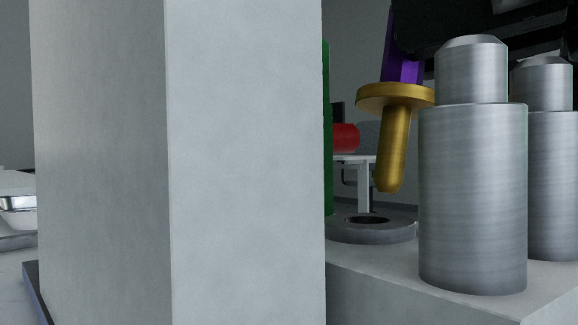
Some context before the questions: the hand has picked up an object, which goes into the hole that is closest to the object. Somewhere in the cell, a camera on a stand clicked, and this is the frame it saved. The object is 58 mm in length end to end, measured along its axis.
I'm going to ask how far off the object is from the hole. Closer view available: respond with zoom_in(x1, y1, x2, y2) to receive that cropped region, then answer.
zoom_in(320, 110, 510, 300)
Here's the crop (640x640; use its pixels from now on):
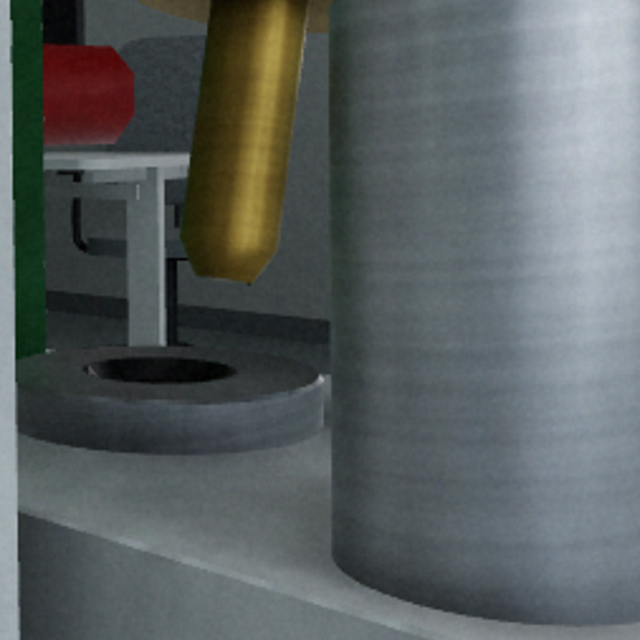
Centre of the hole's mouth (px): (159, 369)
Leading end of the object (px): (223, 280)
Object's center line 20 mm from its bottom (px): (254, 43)
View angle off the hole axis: 80°
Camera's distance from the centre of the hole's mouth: 11.7 cm
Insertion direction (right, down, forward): [0.02, 1.00, 0.03]
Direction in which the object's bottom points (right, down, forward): [-0.15, 0.98, -0.10]
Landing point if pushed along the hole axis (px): (224, 369)

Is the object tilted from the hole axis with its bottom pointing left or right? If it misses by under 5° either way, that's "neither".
Left

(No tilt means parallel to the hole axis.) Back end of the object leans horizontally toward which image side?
Right

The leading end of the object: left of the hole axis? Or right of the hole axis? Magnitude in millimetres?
Right, 5.3 mm

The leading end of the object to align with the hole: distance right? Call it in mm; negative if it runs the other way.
-5.3

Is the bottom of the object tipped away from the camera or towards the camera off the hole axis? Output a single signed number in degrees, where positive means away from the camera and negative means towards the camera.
-10

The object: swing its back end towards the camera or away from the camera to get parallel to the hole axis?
Towards
